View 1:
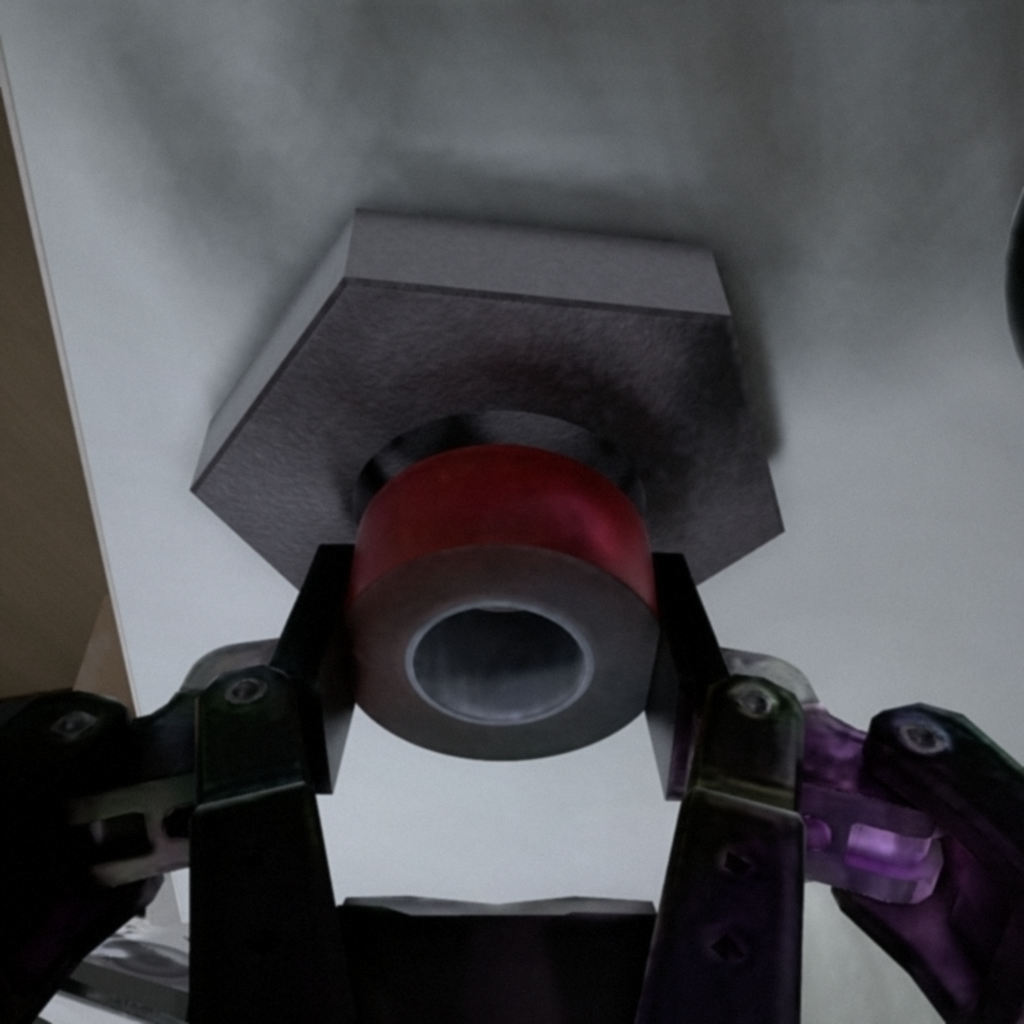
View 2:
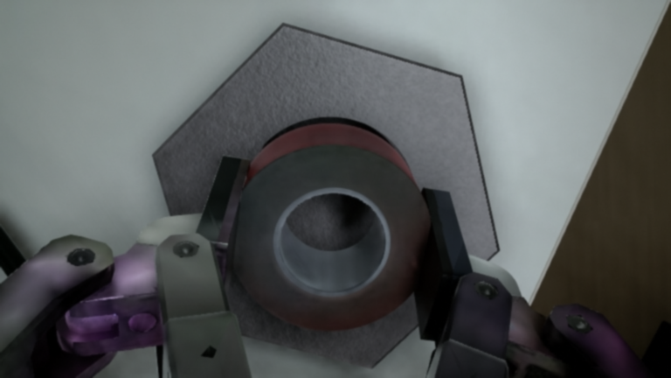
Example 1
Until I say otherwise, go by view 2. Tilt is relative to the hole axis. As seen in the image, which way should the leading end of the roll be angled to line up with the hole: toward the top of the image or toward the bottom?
bottom
